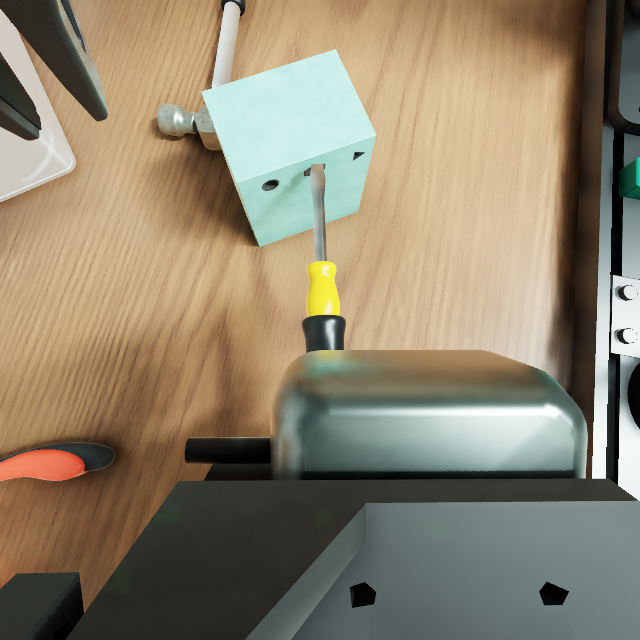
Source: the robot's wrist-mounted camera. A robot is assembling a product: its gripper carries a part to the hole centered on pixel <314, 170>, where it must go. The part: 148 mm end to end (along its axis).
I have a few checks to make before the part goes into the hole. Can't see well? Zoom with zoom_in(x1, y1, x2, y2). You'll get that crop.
zoom_in(280, 120, 400, 240)
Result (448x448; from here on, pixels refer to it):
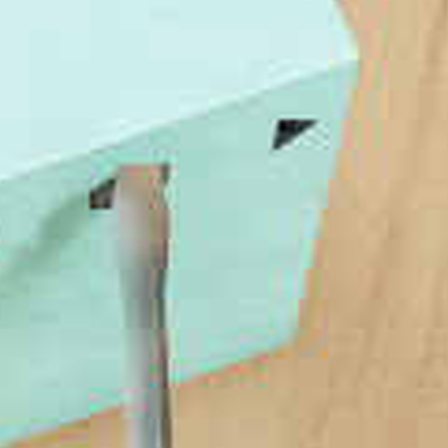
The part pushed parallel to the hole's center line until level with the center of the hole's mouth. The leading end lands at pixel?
(126, 138)
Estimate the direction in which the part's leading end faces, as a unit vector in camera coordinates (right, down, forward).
[-0.04, -0.98, 0.18]
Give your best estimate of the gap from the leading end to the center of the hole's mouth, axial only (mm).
3.8 mm
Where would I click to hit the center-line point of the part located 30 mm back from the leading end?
(147, 408)
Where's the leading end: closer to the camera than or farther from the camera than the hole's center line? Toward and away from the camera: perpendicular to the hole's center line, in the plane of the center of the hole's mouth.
closer
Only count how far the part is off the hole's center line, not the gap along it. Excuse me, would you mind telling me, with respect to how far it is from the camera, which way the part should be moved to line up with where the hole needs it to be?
Farther from the camera
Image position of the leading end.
(138, 166)
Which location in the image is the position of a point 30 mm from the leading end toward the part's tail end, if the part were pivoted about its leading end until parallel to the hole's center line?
(235, 390)
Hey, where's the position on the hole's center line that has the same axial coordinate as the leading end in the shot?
(140, 212)
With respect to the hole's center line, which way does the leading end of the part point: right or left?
right
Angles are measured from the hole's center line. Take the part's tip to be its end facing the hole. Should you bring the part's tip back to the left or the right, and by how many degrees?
The left, 19.1°
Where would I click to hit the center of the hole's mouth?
(129, 186)
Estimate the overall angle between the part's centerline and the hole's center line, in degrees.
19.5 deg
